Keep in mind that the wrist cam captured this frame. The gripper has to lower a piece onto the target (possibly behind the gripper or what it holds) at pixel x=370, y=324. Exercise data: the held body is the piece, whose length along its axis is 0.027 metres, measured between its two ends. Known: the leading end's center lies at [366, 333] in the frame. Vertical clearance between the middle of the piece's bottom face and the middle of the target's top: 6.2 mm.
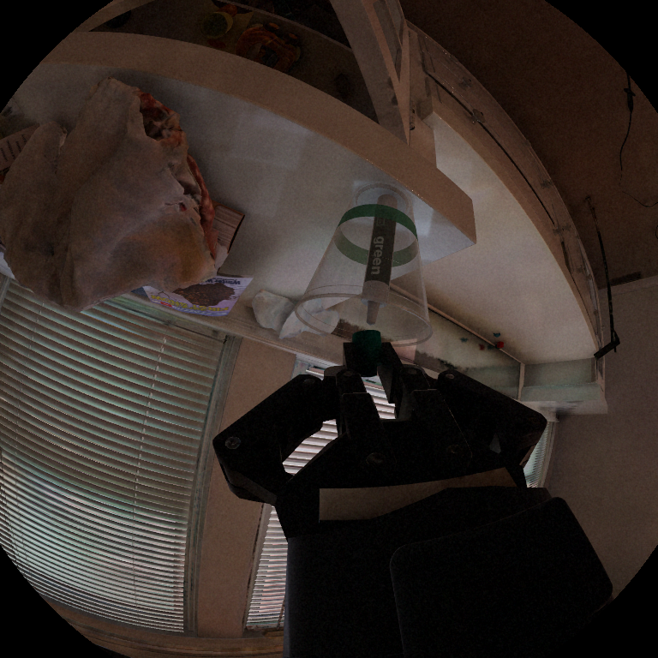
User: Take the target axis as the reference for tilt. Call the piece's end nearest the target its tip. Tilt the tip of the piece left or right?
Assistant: Right

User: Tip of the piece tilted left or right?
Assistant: Left
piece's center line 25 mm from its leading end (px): [368, 372]
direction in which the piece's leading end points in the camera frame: [-0.02, -0.95, 0.31]
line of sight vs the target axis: 71 degrees
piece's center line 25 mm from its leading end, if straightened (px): [359, 372]
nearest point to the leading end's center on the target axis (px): [368, 334]
